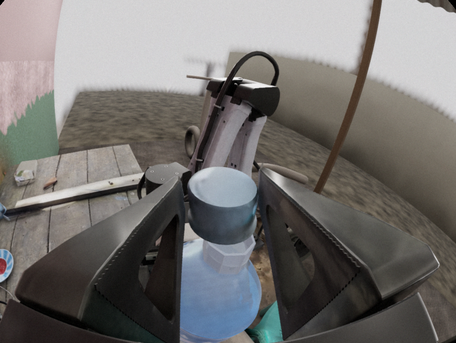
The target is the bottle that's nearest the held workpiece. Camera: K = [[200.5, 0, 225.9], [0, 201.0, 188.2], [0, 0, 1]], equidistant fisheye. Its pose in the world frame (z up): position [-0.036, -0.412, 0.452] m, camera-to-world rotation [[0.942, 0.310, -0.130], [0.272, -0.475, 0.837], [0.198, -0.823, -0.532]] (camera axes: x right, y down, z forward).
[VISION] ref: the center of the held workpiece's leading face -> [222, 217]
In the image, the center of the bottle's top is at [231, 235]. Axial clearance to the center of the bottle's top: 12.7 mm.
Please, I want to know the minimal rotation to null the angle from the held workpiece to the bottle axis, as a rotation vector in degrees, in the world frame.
[-6, 5, 0]

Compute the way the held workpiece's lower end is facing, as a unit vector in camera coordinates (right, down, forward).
[-0.09, 0.79, 0.61]

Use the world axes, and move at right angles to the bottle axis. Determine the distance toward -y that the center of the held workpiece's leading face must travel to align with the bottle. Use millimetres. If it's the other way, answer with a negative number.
-3.0

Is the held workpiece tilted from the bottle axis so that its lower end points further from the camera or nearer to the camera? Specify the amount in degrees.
further, 6°

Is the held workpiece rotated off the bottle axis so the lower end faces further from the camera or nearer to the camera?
further

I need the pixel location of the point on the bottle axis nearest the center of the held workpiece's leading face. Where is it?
[236, 218]

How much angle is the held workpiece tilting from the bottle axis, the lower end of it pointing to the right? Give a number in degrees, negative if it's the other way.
5

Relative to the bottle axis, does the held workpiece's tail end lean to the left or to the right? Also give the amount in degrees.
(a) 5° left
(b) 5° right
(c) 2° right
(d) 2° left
a

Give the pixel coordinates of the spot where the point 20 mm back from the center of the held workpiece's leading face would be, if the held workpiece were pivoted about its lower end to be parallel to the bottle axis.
[230, 184]

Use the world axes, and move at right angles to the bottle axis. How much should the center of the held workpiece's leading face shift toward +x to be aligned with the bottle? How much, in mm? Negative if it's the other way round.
6.8

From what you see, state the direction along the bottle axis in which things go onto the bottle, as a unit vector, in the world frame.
[0.00, 0.00, -1.00]

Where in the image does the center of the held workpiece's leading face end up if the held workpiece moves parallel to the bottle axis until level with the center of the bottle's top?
[217, 235]

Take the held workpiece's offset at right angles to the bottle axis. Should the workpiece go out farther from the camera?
Yes

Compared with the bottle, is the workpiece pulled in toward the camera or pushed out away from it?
Pulled in
